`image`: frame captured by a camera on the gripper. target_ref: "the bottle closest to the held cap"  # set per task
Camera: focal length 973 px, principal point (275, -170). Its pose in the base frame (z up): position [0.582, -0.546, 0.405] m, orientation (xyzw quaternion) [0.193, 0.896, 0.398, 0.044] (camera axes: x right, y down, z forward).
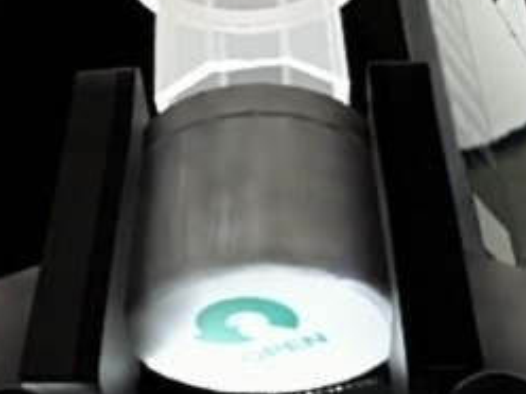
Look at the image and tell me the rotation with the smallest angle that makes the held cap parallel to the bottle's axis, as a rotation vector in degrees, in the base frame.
[-10, 0, 0]
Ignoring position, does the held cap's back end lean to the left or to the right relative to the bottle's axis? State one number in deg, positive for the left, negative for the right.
+3
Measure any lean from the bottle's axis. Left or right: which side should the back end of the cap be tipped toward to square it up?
Right
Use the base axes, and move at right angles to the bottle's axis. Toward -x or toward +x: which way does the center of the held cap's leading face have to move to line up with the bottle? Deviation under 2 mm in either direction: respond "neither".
neither
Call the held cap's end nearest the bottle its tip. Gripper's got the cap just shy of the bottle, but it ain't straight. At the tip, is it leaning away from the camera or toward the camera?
Away
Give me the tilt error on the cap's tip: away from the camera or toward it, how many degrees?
Away from the camera, 10°
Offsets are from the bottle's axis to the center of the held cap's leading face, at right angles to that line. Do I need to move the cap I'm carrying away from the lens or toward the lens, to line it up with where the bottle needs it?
I need to move it toward the lens.
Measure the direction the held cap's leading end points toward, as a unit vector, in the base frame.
[0.00, 0.18, -0.98]
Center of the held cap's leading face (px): (260, 162)
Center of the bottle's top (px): (254, 109)
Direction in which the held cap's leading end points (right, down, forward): [-0.01, -0.61, 0.79]
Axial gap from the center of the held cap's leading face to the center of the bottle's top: 0.005 m
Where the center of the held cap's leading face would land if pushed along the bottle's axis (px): (257, 123)
